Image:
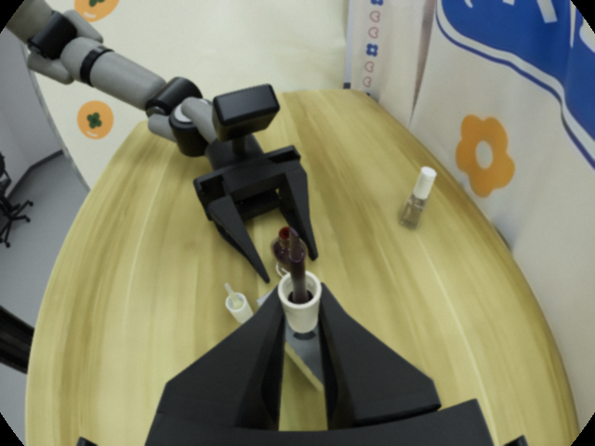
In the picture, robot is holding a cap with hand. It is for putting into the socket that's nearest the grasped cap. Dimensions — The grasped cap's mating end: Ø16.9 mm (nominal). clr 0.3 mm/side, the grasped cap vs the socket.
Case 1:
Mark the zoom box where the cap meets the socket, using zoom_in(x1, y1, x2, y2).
zoom_in(250, 270, 360, 380)
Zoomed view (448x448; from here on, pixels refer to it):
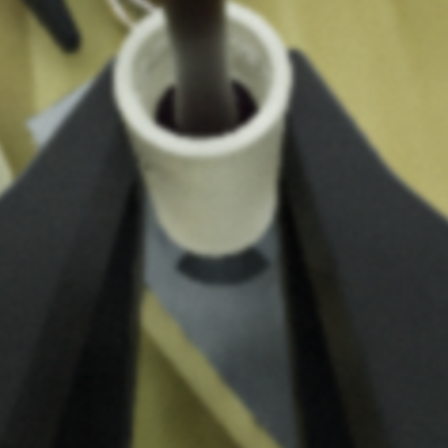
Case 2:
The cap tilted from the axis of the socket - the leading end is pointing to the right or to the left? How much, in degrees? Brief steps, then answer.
Leading end at (215, 199)
50 mm back along its center line: (197, 29)
If it were straight, that would be at (208, 16)
The difference has a component of 11.0 px to the left
At about 11.44 px/mm, that's 11.0 / 11.44 = 1.0 mm
Its tail end leans asin(1.0 / 50) = 1° that way, so its leading end points to the right
So: Right, 1 degree
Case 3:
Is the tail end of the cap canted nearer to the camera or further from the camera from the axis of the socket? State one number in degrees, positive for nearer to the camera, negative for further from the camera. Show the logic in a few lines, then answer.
Leading end at (215, 199)
50 mm back along its center line: (197, 29)
If it were straight, that would be at (208, 16)
The difference has a component of 12.9 px nearer to the camera
At about 9.92 px/mm, that's 12.9 / 9.92 = 1.3 mm
Its tail end leans asin(1.3 / 50) = 1° that way, so its leading end points further from the camera
So: +1
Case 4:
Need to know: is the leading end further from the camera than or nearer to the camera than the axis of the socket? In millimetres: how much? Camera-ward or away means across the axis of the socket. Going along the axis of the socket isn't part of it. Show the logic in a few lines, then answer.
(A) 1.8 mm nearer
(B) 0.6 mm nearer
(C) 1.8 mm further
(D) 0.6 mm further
Leading end at (215, 199), socket at (221, 225)
Gap along the axis ≈ 6.0 mm
Pushed straight in, it lands at (215, 213)
Its miss has a component of 12.3 px further from the camera
Scale that way ≈ 6.8 px/mm
Offset = 12.3 / 6.8 = 1.8 mm
So: C
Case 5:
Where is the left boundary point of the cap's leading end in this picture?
(155, 201)
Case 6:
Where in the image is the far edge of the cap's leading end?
(213, 144)
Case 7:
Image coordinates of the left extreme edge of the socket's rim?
(157, 227)
